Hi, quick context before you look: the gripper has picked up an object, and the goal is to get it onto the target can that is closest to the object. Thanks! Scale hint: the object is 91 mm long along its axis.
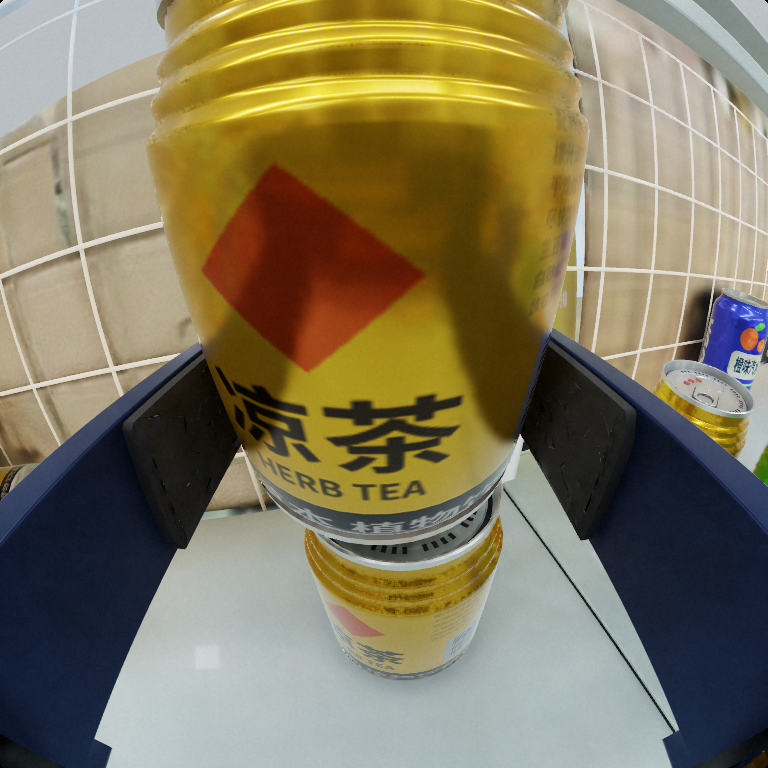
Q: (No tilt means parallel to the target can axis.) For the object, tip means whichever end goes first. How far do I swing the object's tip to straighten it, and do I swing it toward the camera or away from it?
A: 13°, toward the camera

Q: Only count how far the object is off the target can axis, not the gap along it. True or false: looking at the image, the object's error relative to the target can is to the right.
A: False

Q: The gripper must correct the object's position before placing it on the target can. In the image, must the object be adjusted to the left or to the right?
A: To the right

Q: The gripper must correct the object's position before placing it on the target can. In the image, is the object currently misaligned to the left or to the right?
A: To the left

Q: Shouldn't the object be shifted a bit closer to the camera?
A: No

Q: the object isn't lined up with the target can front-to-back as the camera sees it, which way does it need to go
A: back, away from the camera

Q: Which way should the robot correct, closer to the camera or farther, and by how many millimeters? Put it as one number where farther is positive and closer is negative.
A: +2.8 mm
